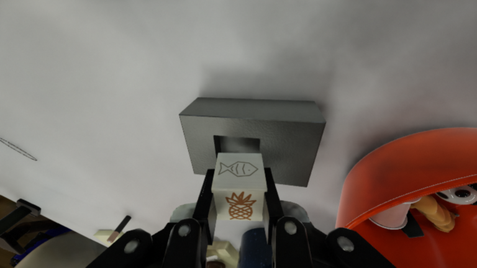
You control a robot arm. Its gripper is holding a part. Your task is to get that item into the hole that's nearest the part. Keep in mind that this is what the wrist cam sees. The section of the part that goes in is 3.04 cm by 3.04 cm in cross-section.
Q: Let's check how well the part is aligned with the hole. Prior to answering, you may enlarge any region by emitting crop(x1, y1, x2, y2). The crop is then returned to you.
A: crop(180, 100, 300, 220)
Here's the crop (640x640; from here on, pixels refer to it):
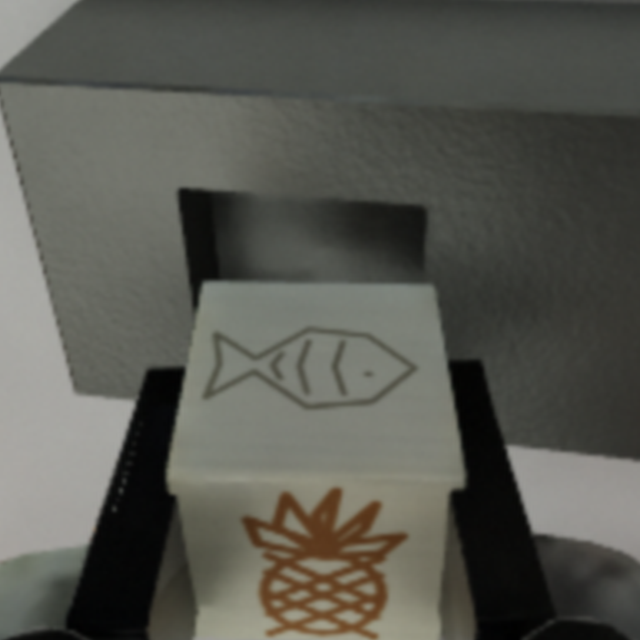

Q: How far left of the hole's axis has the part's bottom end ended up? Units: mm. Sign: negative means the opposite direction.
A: -4.5

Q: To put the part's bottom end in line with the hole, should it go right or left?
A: left

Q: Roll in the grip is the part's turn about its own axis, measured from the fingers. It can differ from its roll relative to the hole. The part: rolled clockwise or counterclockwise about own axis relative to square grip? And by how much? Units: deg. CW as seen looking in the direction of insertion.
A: 1.5° clockwise

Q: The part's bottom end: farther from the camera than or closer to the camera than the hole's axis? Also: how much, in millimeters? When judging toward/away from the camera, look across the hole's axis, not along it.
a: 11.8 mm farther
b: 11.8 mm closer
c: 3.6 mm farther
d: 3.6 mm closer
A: c

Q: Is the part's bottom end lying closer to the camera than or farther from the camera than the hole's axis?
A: farther

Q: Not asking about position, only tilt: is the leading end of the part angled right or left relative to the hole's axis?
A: left

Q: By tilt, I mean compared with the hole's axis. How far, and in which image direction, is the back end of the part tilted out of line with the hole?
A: 9.4° to the right

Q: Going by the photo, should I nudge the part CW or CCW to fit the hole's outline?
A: Nudge it 2.4° CCW.

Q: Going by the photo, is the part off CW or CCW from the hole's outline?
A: It's off 2.4° CW.
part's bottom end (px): (316, 365)
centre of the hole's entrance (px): (303, 294)
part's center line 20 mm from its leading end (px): (315, 485)
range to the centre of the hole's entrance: 12.5 cm
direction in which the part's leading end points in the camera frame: [0.01, -0.54, 0.84]
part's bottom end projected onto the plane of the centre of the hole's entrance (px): (328, 320)
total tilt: 9.7°
